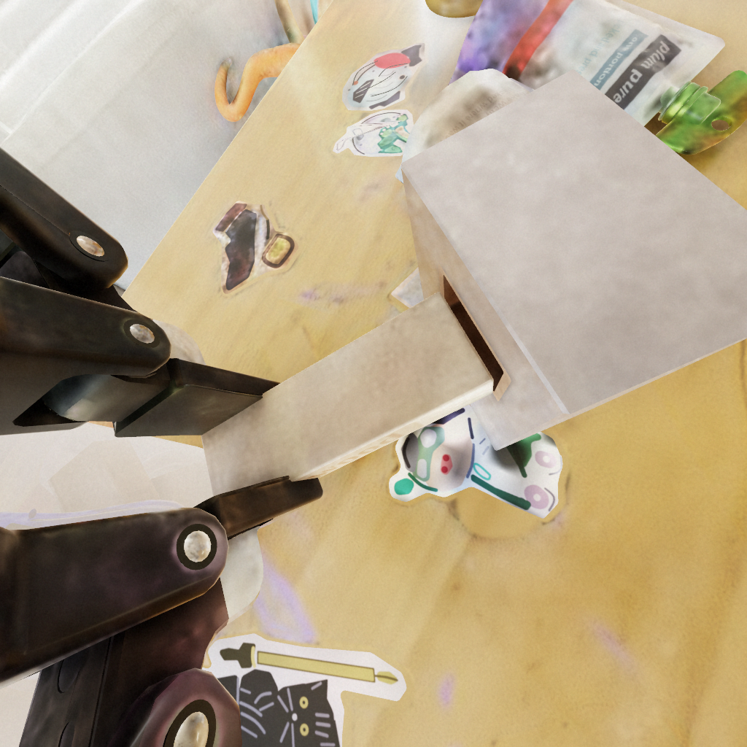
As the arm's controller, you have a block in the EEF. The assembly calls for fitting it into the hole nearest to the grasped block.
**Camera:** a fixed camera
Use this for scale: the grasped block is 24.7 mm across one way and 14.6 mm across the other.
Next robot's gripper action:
Tilt the block's rear end 3 deg toward the top of the picture and 6 deg nearer to the camera, pivoting on its leading end. Move the block 1.4 mm toward the top of the picture and 2.0 mm further from the camera. Then push it straight in.
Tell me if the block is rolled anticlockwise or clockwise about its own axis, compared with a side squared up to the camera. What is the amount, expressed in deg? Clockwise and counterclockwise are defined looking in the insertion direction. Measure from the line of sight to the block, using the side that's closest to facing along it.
18 deg anticlockwise
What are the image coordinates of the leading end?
[467, 342]
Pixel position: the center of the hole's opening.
[469, 335]
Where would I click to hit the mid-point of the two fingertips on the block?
[276, 449]
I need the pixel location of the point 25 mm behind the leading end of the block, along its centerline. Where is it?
[378, 390]
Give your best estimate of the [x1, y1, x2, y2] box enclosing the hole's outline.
[443, 273, 504, 392]
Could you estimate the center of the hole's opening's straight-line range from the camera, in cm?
8.1 cm
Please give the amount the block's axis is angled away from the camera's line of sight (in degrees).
84
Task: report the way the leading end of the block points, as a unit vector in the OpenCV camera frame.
[0.86, -0.47, -0.20]
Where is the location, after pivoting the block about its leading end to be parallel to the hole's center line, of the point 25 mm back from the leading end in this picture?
[374, 387]
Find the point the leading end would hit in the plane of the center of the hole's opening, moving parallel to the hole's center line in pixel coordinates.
[473, 339]
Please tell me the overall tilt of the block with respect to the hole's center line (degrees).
7
